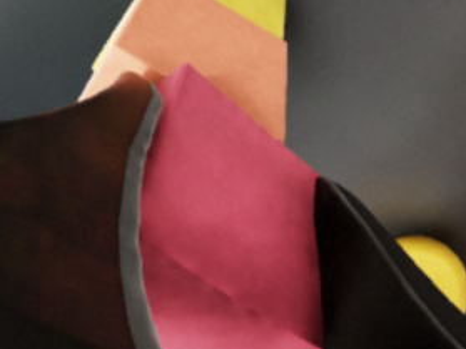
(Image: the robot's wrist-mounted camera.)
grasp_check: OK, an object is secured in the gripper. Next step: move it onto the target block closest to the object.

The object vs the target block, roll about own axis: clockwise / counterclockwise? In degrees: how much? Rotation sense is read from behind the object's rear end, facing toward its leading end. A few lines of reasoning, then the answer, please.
Across its leading end, its midline runs from (120, 113) to (265, 225)
Matched to the target block, that would run from (109, 126) to (279, 216)
So it's rolled about 13° clockwise
Answer: clockwise, 13 deg
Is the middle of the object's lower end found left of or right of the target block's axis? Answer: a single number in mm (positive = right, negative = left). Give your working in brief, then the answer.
Leading end at (196, 174), target block at (155, 156)
Gap along the axis ≈ 2.5 mm
Pushed straight on, it lands at (198, 165)
Its miss has a component of 44.6 px right
Scale that way ≈ 5.41 px/mm
Offset = 44.6 / 5.41 = 8.2 mm
Answer: 8.2
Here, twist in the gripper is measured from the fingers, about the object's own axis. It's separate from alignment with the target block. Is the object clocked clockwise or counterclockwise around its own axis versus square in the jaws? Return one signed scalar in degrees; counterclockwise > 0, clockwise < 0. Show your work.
Across its leading end, its midline runs from (120, 113) to (265, 225)
Square in the fingers, that would run from (109, 125) to (278, 216)
So it's rolled about 12° clockwise
Answer: -12
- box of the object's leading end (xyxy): [67, 58, 335, 257]
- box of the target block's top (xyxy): [42, 42, 288, 240]
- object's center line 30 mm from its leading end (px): (162, 312)
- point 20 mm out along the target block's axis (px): (127, 237)
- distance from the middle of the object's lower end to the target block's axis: 8.3 mm
